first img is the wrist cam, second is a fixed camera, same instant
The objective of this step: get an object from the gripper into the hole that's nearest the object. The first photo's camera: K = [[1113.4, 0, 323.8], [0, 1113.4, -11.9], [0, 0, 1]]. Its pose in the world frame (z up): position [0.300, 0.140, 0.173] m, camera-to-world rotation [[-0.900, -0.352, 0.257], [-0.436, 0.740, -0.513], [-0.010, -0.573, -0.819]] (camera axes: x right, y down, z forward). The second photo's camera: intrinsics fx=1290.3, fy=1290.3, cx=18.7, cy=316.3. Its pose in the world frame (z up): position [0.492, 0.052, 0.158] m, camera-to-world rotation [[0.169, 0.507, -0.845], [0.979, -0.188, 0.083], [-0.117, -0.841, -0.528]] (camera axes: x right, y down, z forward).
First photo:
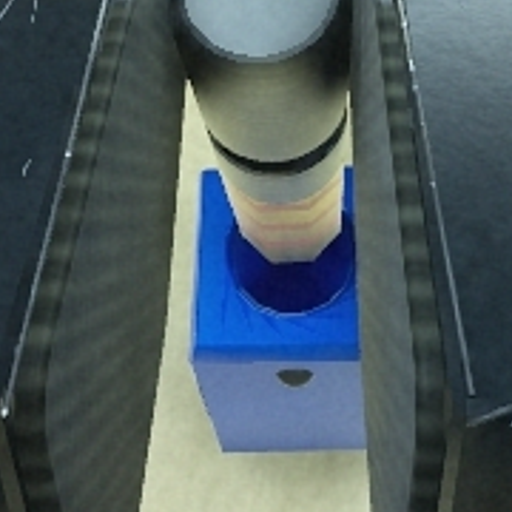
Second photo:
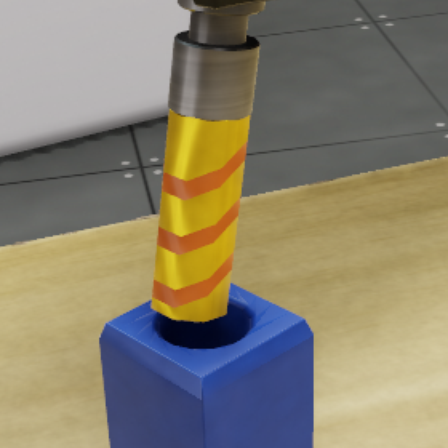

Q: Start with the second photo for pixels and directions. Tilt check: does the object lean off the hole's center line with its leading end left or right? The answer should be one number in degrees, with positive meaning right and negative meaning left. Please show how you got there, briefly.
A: Leading end at (188, 306)
30 mm back along its center line: (208, 116)
If it were straight, that would be at (178, 126)
The difference has a component of 31.0 px right
At about 7.09 px/mm, that's 31.0 / 7.09 = 4.4 mm
Its top leans asin(4.4 / 30) = 8° that way, so its leading end points left
So: -8
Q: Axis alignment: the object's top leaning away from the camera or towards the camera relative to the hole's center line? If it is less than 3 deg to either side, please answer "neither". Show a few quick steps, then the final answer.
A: If it were straight, the object would be seen about 58° from end-on
It's seen about 66° from end-on
Its top leans 66 - 58 = 8° away from the camera, so its leading end points towards the camera
So: away
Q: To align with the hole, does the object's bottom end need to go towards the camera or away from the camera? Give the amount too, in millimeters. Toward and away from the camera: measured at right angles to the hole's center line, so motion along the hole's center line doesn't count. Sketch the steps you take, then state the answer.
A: The second photo: leading end at (188, 306), hole at (203, 320)
The first photo: leading end at (290, 212), hole at (292, 251)
Let g be the gap along the axis, d the offset away from the second photo's camera, and s the offset to the right in the second photo
s ≈ -2.3 mm
In the second photo it looks 2.3 mm out along the axis: 0.84 g + 0.54 d = 2.3
In the first photo it looks 4.4 mm out along the axis: 0.37 g - 0.67 d - 0.64 s = 4.4
Solving: g = 4.1 mm, d = -2.1 mm
So: 2.1 mm away
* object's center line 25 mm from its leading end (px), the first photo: (282, 157)
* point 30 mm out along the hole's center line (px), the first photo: (282, 132)
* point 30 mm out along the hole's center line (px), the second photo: (195, 145)
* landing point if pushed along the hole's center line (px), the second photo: (189, 328)
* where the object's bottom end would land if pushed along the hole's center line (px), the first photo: (291, 226)
